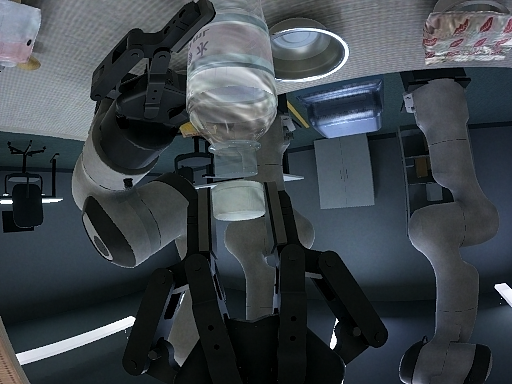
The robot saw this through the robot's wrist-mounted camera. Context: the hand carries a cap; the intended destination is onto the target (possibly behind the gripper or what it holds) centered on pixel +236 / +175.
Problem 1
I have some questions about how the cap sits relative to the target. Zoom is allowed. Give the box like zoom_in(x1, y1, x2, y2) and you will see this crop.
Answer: zoom_in(200, 140, 300, 240)
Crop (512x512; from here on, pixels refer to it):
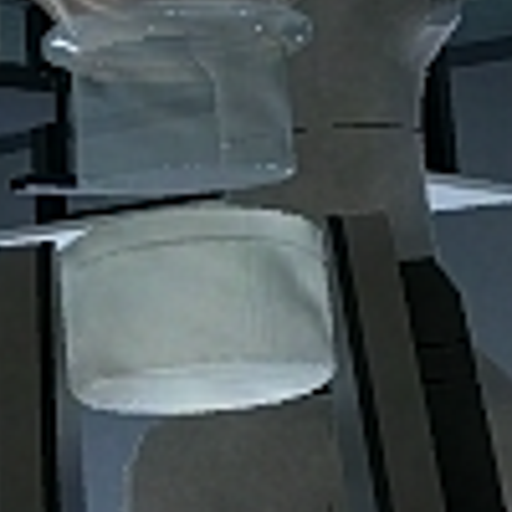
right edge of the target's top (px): [295, 174]
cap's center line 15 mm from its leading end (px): [201, 379]
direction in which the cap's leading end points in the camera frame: [-0.10, -0.96, 0.27]
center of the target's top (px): [186, 182]
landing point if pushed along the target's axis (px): [185, 183]
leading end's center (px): [191, 251]
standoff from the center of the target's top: 7.9 mm

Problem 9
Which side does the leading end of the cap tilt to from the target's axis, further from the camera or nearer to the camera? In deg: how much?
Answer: further, 13.6°

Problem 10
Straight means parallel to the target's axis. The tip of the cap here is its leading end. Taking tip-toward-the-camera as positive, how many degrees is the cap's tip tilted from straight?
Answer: -13.6 degrees
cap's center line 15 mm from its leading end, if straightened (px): [201, 382]

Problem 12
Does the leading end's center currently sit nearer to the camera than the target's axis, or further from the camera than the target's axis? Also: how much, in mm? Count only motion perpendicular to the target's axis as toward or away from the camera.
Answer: Hard to tell from this view: somewhere between 15.0 mm nearer and 6.0 mm further. I'd look again from closer, or from another side.
